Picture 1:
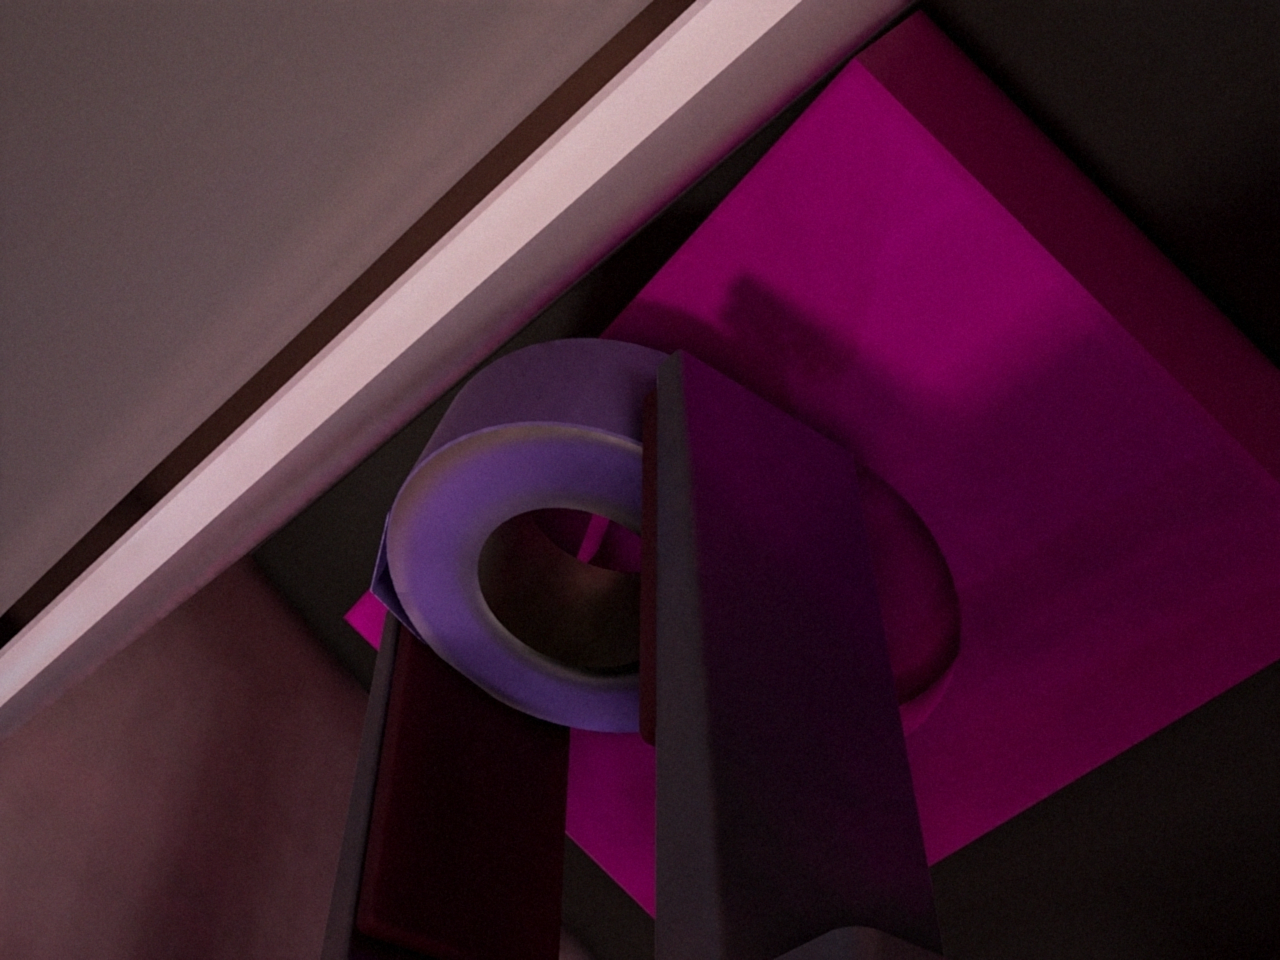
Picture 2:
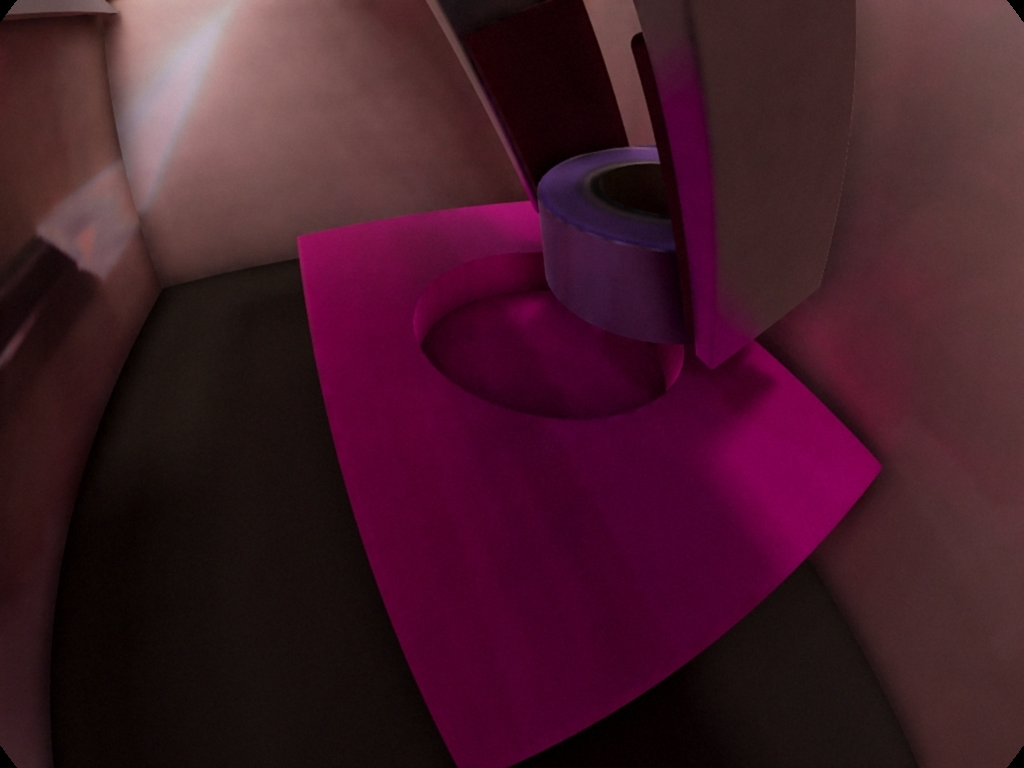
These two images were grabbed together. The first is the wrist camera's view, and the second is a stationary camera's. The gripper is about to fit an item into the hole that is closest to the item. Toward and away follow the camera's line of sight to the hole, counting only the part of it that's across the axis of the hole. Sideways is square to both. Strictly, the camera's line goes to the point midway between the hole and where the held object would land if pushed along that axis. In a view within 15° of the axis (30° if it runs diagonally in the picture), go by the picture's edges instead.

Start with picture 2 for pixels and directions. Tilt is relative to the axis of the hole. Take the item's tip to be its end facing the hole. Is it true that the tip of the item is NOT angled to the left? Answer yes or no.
yes
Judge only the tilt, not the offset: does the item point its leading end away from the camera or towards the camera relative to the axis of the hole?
Away
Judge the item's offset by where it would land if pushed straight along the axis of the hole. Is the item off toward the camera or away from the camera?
away from the camera
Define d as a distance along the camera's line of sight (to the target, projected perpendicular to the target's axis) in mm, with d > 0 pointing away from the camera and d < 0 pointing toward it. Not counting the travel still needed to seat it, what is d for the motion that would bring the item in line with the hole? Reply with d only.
-15
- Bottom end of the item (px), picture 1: (601, 498)
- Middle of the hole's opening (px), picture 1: (751, 602)
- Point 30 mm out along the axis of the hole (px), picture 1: (661, 741)
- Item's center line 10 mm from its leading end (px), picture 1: (579, 550)
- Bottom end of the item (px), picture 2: (658, 262)
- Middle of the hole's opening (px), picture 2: (554, 310)
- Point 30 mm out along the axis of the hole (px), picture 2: (581, 144)
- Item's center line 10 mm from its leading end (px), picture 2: (662, 217)
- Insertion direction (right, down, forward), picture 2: [-0.08, 0.72, 0.69]
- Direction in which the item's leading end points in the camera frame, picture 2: [0.13, 0.65, 0.75]
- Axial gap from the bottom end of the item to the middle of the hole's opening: 8 mm
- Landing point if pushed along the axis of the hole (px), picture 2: (648, 294)
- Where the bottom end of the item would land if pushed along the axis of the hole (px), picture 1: (626, 470)
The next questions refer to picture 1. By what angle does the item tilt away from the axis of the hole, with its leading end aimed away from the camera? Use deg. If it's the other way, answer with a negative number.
-2.9
